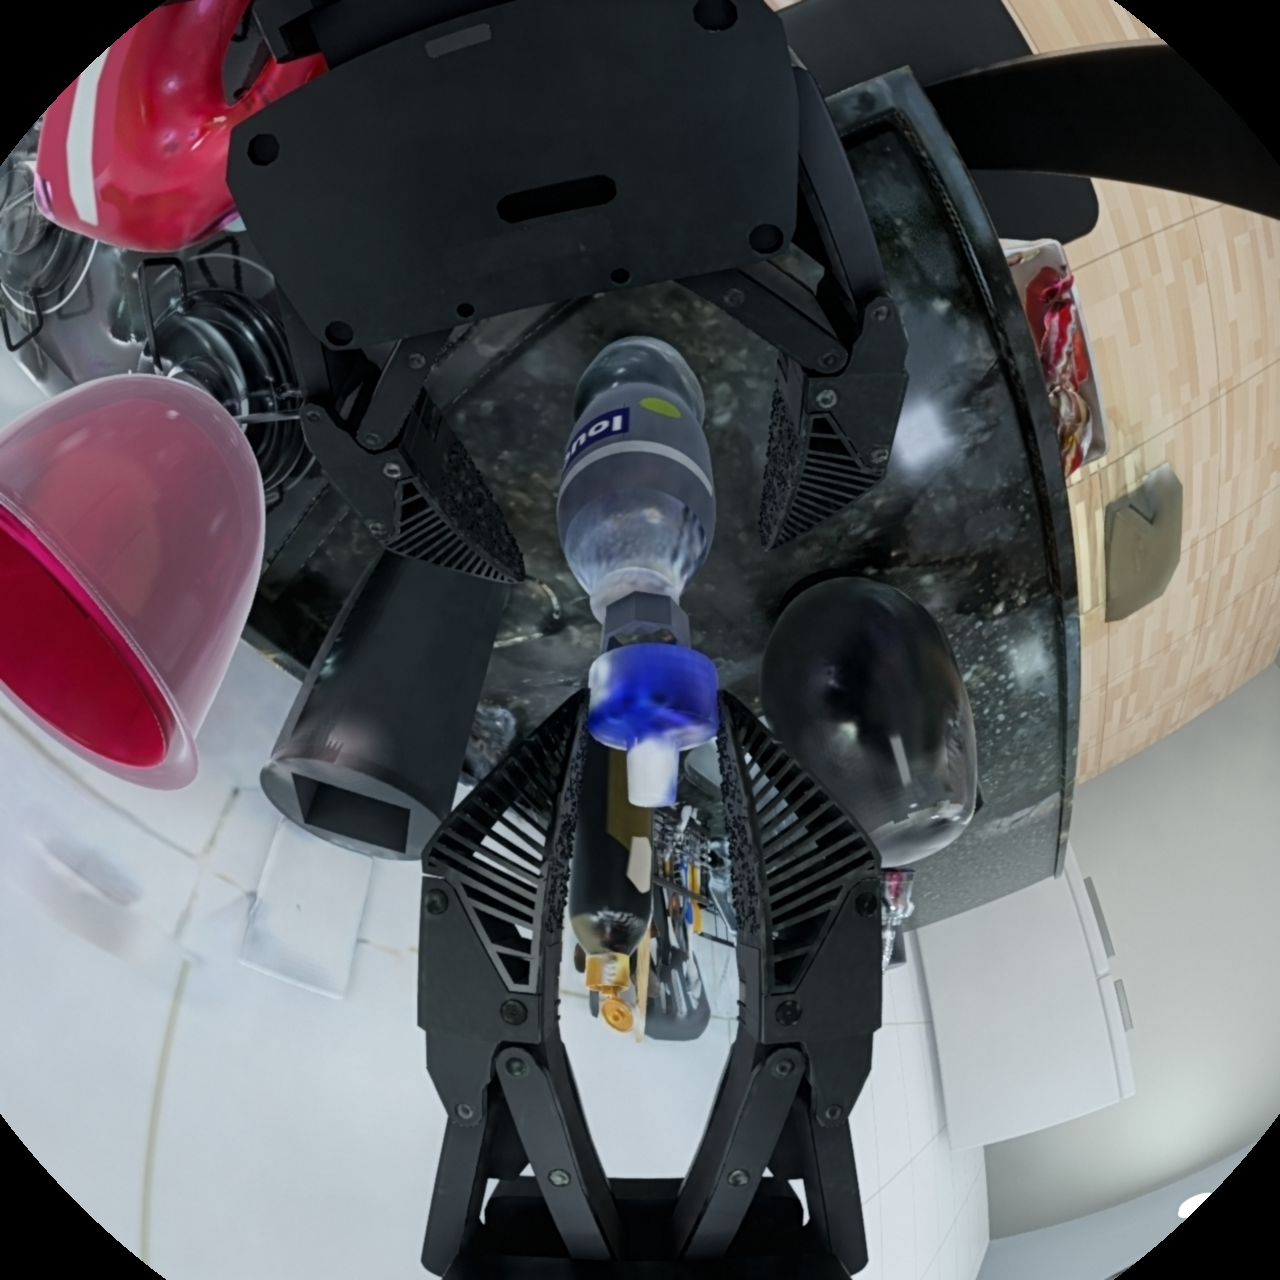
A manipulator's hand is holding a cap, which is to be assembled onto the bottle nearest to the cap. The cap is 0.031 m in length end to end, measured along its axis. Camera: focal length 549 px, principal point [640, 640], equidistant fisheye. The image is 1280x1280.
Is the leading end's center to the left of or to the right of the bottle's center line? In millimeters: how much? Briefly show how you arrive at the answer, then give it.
Leading end at [653, 673], bottle at [644, 654]
Gap along the axis ≈ 14.4 mm
Pushed straight on, it lands at [652, 631]
Its miss has a component of 8.6 px to the right
Scale that way ≈ 3.86 px/mm
Offset = 8.6 / 3.86 = 2.2 mm
So: right, 2.2 mm
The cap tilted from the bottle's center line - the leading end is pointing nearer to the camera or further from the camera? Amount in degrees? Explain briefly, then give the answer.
Leading end at [653, 673]
30 mm back along its center line: [652, 798]
If it were straight, that would be at [655, 783]
The difference has a component of 20.0 px further from the camera
At about 2.4 px/mm, that's 20.0 / 2.4 = 8.3 mm
Its tail end leans asin(8.3 / 30) = 16° that way, so its leading end points nearer to the camera
So: nearer, 16 deg
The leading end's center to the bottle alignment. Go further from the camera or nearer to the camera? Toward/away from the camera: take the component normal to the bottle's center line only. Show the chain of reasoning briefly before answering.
Leading end at [653, 673], bottle at [644, 654]
Gap along the axis ≈ 14.4 mm
Pushed straight on, it lands at [652, 631]
Its miss has a component of 22.9 px nearer to the camera
Scale that way ≈ 2.76 px/mm
Offset = 22.9 / 2.76 = 8.3 mm
So: further
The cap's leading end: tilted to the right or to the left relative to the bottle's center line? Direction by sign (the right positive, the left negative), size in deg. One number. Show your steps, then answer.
Leading end at [653, 673]
30 mm back along its center line: [652, 798]
If it were straight, that would be at [655, 783]
The difference has a component of 2.6 px to the left
At about 4.83 px/mm, that's 2.6 / 4.83 = 0.5 mm
Its tail end leans asin(0.5 / 30) = 1° that way, so its leading end points to the right
So: 1
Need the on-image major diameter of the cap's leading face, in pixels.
128 px
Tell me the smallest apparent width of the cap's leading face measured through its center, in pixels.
57 px
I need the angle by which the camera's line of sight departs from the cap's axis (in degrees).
64 deg
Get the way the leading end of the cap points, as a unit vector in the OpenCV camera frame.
[0.02, -0.87, 0.50]
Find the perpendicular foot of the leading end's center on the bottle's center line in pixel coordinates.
[644, 695]
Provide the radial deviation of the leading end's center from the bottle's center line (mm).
8.6 mm
